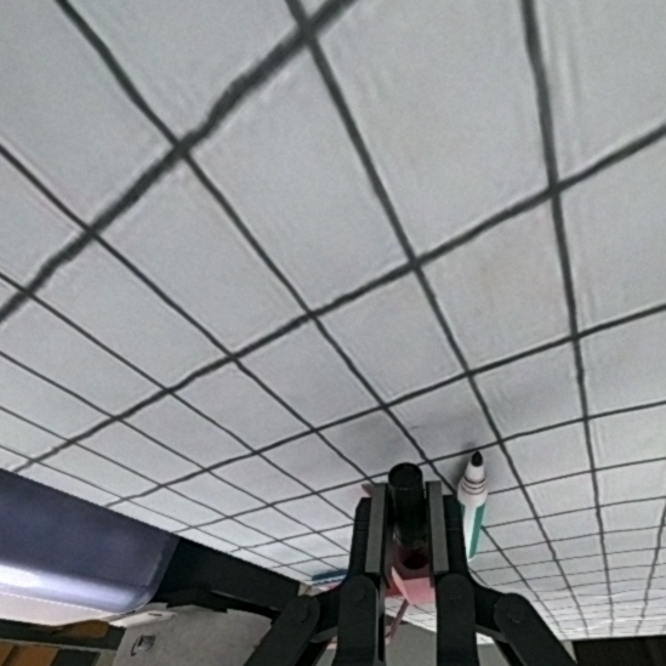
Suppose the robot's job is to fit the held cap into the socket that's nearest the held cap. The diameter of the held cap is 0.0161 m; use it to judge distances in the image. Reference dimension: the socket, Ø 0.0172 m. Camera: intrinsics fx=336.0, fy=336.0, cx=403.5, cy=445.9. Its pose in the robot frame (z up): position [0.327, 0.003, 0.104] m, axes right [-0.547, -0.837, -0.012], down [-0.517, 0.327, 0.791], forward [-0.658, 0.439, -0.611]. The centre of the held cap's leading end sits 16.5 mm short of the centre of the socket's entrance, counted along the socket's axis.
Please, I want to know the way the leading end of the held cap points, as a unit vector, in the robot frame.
[-0.87, 0.47, 0.13]

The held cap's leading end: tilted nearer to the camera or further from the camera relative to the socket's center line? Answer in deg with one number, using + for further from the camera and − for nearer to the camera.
-7

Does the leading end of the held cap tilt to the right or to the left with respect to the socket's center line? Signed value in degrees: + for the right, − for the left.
-2

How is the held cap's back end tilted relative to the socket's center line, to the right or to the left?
Right

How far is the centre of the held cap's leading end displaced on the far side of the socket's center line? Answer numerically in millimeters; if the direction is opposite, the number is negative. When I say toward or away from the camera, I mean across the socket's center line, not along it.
2.7

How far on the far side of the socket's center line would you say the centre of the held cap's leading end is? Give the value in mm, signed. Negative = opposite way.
2.7

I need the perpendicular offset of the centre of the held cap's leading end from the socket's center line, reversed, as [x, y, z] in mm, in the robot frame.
[-0.1, -0.1, 2.7]

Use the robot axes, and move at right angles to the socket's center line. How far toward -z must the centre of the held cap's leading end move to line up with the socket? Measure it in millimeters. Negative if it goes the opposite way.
-2.7

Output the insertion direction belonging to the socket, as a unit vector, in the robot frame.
[-0.88, 0.47, 0.00]
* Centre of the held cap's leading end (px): (412,534)
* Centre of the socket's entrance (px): (414,552)
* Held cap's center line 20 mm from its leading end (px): (409,510)
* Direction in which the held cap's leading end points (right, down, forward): [0.08, 0.71, 0.70]
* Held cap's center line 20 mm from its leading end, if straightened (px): (408,515)
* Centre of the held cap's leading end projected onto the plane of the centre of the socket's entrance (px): (414,547)
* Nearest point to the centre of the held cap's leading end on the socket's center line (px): (412,539)
